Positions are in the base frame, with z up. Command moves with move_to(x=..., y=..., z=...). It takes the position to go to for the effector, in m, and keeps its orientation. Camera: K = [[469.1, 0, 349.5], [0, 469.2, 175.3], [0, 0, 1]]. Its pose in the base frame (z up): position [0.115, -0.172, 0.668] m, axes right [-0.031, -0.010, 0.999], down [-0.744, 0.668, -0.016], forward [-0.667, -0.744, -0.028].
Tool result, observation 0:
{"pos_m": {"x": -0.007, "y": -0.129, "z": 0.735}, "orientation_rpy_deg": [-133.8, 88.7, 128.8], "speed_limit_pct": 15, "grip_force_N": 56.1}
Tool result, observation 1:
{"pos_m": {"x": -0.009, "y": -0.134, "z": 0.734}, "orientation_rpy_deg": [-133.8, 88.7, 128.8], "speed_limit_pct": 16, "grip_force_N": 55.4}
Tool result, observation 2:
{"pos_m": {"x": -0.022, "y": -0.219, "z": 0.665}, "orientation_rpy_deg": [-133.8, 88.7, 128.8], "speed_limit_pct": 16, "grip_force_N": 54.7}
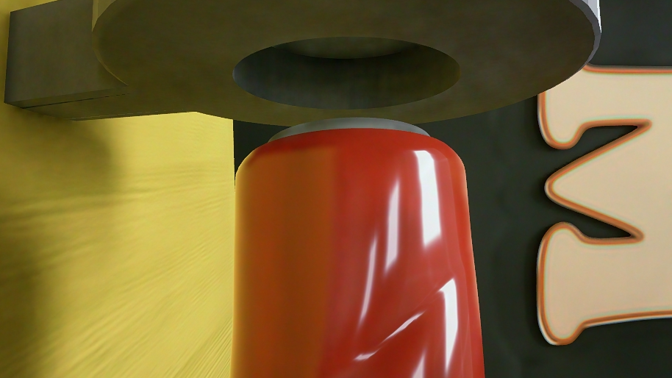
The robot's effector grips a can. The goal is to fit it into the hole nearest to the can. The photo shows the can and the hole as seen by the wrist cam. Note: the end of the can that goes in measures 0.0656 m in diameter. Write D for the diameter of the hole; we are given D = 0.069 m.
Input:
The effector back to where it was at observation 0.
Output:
move_to(x=-0.007, y=-0.129, z=0.735)
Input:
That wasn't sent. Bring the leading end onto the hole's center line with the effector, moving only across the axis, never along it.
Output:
move_to(x=-0.025, y=-0.221, z=0.664)
